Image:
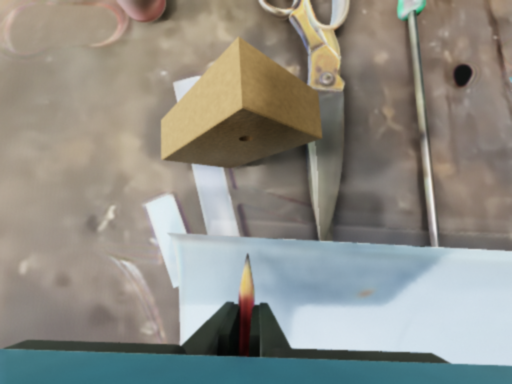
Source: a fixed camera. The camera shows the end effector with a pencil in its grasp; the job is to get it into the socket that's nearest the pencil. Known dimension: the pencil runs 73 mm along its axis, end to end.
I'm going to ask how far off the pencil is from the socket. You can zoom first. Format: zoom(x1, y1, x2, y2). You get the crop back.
zoom(120, 104, 400, 384)
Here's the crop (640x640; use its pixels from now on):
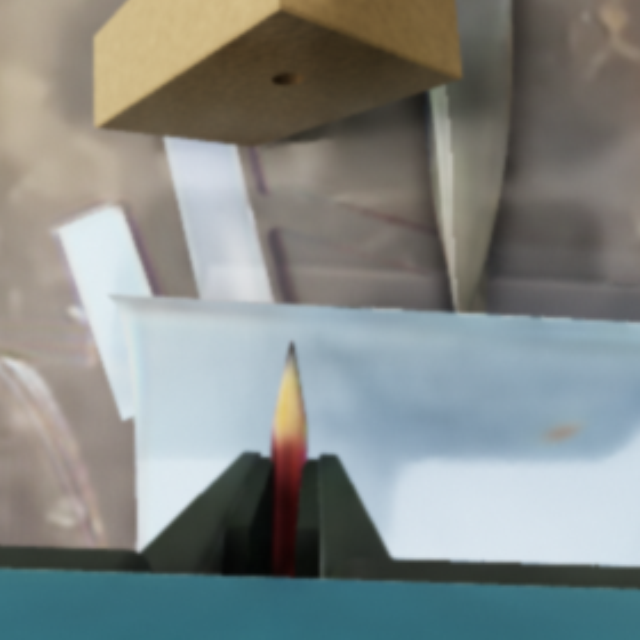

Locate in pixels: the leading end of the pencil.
[291, 341]

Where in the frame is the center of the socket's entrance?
[288, 79]

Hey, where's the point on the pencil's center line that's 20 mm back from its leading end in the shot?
[289, 444]

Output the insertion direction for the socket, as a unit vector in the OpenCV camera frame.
[-0.06, -0.99, 0.09]

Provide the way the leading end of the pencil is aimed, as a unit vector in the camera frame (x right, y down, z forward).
[0.02, -1.00, 0.09]

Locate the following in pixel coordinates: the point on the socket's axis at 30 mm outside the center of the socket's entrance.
[295, 222]

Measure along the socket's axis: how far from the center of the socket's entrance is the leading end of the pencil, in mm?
53.8 mm

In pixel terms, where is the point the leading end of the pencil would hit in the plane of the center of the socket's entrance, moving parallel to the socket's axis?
[278, 83]

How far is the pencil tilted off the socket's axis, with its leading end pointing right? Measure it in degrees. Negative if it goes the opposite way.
5

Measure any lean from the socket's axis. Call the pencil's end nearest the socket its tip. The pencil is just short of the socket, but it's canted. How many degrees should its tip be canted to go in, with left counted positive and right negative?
+5°

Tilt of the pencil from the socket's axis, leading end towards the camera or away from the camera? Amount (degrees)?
1° towards
